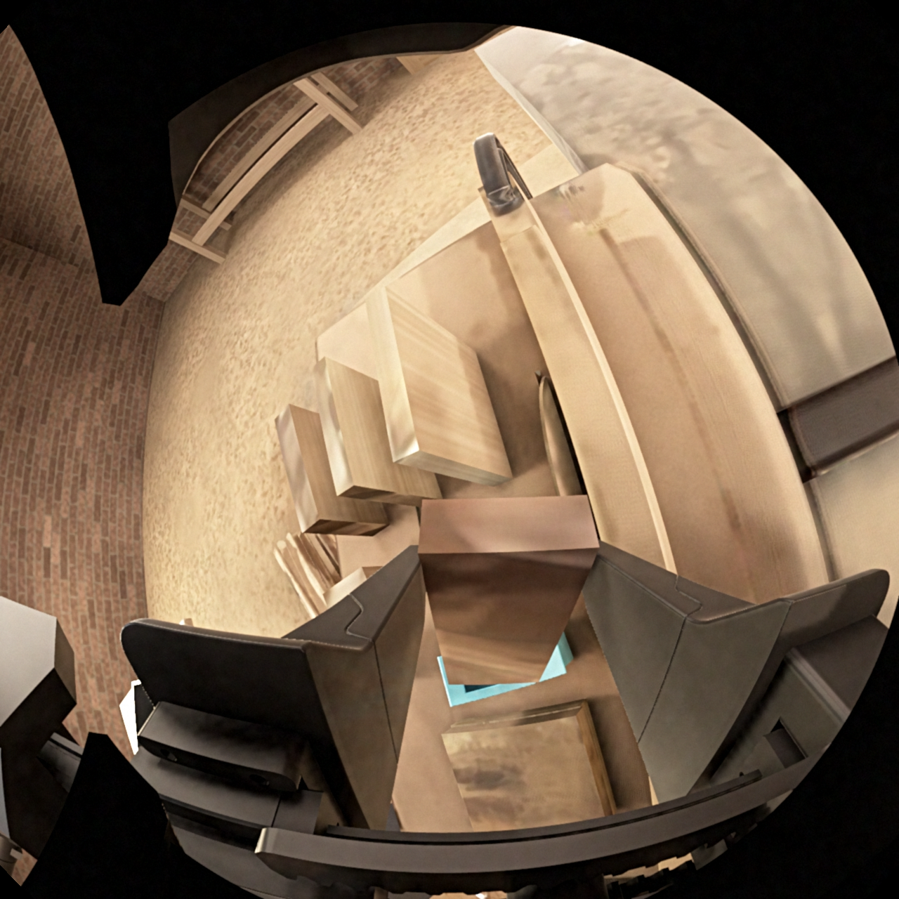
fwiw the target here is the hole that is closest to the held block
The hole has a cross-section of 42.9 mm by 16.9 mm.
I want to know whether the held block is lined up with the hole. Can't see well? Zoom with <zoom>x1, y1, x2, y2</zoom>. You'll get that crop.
<zoom>280, 460, 700, 880</zoom>
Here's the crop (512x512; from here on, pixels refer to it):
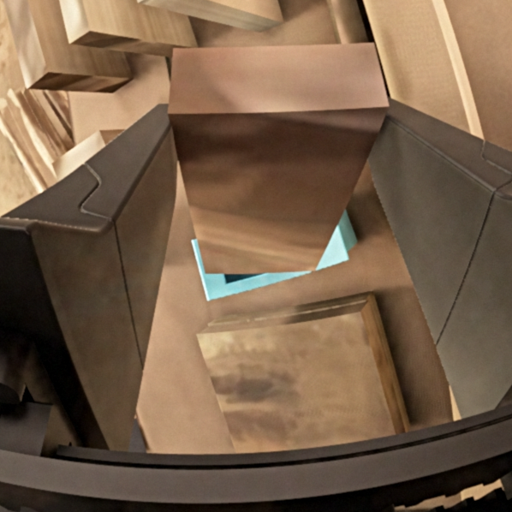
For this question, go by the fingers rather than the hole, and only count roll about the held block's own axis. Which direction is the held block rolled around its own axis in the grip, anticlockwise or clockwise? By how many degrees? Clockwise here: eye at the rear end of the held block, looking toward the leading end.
Clockwise, 2 degrees
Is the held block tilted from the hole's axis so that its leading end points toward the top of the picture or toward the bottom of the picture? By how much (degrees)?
Down, 17 degrees
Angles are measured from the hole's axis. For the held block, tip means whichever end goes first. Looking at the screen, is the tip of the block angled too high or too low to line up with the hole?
Too low
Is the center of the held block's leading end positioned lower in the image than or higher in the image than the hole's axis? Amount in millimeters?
Higher, 0.9 mm
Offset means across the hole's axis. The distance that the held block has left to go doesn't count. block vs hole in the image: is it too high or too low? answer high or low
high
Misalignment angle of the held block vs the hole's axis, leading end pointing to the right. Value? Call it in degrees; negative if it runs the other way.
-1
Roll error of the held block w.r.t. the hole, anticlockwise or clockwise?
Clockwise
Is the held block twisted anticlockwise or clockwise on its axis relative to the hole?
Clockwise
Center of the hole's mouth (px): (266, 255)
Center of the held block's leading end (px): (260, 254)
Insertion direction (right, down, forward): [0.09, 0.49, 0.87]
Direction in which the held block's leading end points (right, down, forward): [0.06, 0.72, 0.69]
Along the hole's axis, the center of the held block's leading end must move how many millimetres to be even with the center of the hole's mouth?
Unclear from nearly end-on: probably 28 to 53 mm. A look from the side would settle it.
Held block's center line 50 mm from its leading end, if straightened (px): (262, 254)
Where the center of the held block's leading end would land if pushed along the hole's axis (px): (258, 254)
